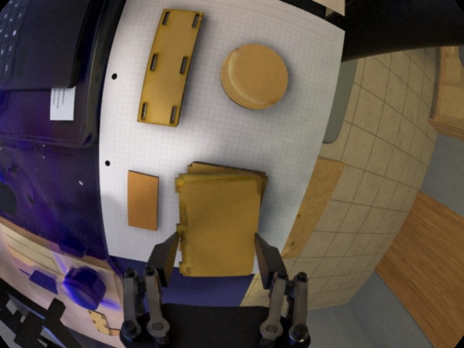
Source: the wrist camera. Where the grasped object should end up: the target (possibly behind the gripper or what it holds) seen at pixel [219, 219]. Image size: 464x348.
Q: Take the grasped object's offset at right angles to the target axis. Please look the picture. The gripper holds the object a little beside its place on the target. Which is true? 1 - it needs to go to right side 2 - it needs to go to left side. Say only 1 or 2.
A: 1
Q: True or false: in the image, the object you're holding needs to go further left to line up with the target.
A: False
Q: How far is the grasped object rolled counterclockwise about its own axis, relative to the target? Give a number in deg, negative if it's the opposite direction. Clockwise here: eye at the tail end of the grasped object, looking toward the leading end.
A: +8
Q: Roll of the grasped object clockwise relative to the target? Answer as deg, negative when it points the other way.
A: -8
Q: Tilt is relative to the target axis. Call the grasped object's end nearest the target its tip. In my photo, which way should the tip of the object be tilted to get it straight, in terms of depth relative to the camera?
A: Toward the camera
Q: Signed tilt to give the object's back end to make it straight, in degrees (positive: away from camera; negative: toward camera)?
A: +11°
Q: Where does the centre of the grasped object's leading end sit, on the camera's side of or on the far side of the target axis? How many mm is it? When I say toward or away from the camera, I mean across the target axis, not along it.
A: far side, 3.2 mm
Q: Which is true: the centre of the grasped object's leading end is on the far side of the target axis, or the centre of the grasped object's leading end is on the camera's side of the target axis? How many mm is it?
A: far side, 3.2 mm
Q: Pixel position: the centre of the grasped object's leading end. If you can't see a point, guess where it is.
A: (217, 230)
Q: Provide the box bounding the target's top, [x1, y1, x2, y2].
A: [178, 161, 269, 260]
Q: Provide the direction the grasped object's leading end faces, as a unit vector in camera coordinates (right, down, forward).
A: [-0.10, -0.16, 0.98]
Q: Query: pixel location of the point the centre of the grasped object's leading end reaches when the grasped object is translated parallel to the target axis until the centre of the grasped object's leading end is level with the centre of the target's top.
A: (216, 222)
